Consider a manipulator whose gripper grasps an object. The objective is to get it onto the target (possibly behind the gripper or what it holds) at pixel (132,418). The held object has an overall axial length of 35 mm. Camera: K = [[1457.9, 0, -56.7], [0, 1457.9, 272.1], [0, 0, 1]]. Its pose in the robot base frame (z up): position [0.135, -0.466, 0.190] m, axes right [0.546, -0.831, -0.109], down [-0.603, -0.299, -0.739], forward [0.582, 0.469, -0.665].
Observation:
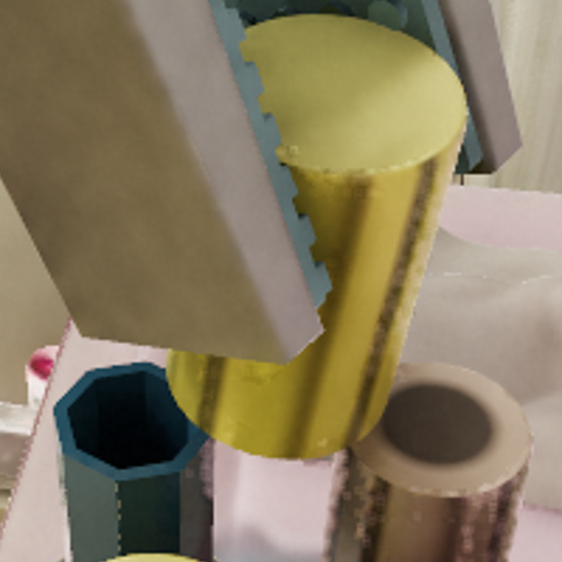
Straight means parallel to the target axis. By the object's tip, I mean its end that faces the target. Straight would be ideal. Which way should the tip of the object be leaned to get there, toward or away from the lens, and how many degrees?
Toward the lens, 3.0°
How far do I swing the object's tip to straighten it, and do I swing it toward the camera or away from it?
3.0°, toward the camera
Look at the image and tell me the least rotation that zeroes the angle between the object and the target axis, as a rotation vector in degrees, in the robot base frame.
[-6, 1, 0]
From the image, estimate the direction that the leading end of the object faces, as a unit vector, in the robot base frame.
[0.01, 0.10, -0.99]
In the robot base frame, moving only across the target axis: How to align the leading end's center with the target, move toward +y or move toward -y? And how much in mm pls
+y, 12 mm
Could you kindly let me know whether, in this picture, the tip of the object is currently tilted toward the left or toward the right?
The tip is tilted toward the left.
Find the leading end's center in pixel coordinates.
[275, 375]
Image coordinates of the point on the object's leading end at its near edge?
[277, 462]
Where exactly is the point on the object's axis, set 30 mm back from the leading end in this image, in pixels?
[324, 136]
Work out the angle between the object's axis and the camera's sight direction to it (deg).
41.4°
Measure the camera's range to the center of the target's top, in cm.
14.8 cm
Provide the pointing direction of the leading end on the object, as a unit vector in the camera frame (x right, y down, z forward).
[0.03, 0.70, 0.71]
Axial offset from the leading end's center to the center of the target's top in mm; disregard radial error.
6 mm
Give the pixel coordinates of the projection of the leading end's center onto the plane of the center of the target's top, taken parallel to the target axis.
[272, 415]
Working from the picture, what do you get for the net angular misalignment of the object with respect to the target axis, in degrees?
5.8°
